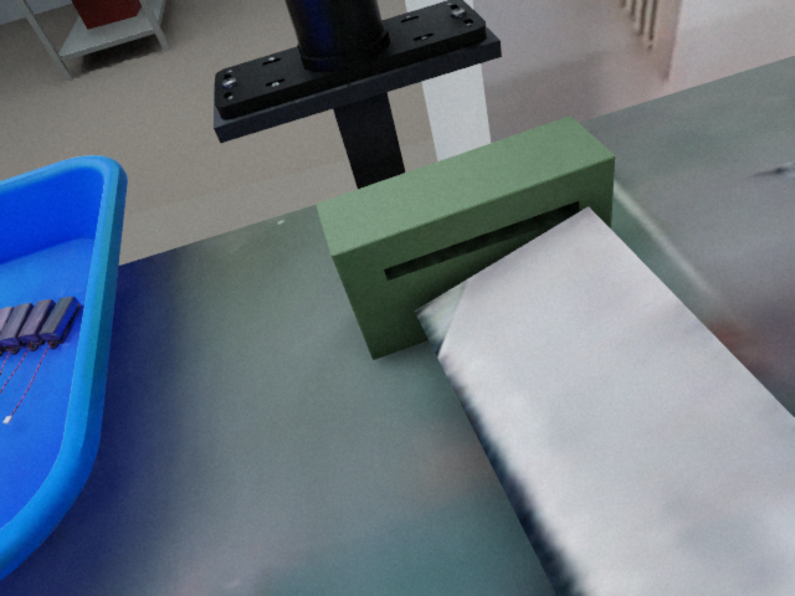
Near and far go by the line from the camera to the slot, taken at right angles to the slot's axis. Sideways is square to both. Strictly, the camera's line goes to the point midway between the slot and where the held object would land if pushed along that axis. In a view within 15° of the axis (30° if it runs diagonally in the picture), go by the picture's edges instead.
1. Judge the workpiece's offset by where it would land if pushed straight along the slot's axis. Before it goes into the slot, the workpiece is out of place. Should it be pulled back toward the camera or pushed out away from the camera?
Pulled back
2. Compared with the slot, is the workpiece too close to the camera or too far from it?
Too far
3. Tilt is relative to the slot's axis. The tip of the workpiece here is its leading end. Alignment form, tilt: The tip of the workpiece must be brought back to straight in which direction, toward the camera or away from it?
The tip must be brought back 3° away from the camera.
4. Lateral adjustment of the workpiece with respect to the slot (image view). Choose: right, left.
Left
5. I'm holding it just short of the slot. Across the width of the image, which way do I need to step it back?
To the left.
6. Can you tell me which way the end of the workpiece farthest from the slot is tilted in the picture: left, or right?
Right
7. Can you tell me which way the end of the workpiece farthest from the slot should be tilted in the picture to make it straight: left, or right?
Left
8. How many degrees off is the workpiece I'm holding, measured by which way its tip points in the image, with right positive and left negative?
-2°
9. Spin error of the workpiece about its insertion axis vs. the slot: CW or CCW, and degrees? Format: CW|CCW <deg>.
CCW 14
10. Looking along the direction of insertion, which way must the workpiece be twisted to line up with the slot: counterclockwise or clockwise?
clockwise
